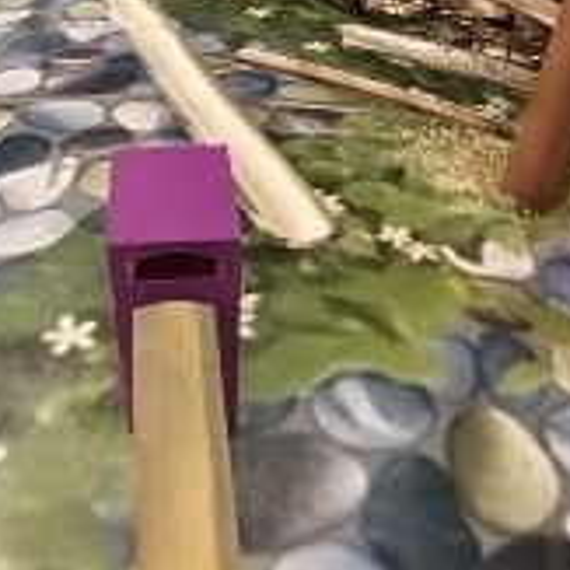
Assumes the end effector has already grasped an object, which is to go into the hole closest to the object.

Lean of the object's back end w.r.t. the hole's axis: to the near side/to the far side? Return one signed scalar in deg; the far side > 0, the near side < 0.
0
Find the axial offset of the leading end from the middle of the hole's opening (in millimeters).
15.7
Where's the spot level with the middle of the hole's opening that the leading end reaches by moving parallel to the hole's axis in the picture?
[171, 276]
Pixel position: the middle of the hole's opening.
[174, 265]
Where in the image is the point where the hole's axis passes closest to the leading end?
[176, 300]
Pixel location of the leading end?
[173, 310]
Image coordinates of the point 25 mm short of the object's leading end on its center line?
[177, 374]
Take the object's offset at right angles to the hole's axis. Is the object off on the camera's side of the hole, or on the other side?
the other side
